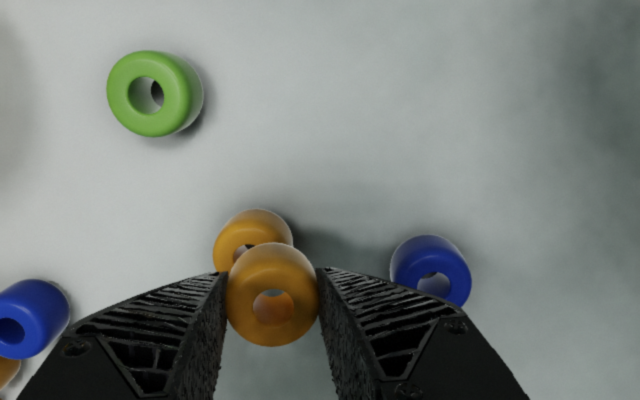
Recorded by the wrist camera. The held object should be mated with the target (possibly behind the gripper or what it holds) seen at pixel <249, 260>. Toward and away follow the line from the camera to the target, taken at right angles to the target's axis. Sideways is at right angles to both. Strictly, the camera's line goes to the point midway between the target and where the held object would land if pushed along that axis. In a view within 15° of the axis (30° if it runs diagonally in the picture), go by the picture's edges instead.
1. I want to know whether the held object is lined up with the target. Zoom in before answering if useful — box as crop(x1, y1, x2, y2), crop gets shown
crop(180, 150, 410, 380)
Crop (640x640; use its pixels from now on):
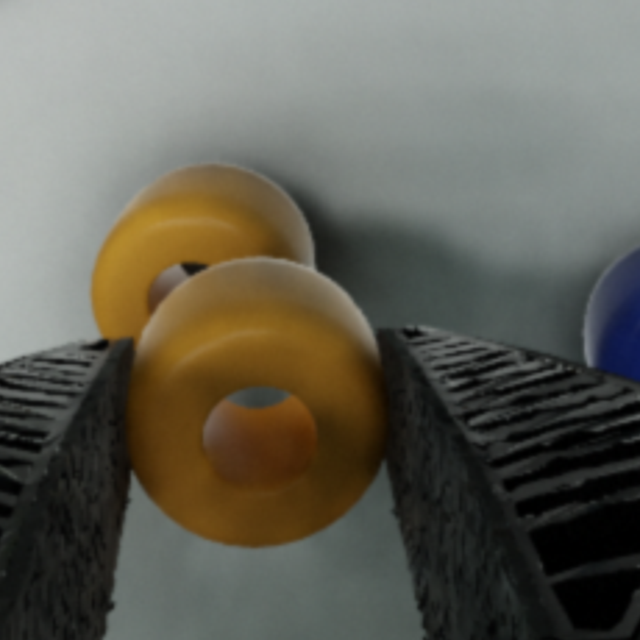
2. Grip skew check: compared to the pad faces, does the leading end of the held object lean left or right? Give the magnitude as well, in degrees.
0°
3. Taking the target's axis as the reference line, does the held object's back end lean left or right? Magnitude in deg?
8° right
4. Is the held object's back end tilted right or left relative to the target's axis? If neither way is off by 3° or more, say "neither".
Right
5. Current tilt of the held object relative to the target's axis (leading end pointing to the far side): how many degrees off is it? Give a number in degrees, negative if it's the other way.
5
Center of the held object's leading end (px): (257, 361)
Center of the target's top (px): (192, 307)
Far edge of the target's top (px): (160, 393)
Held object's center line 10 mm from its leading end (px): (258, 400)
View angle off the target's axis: 27°
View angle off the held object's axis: 25°
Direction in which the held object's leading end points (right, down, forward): [-0.12, -0.26, 0.96]
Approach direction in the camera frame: [0.04, -0.29, 0.96]
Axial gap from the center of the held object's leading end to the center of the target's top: 11.7 mm
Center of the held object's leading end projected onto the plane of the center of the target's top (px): (270, 318)
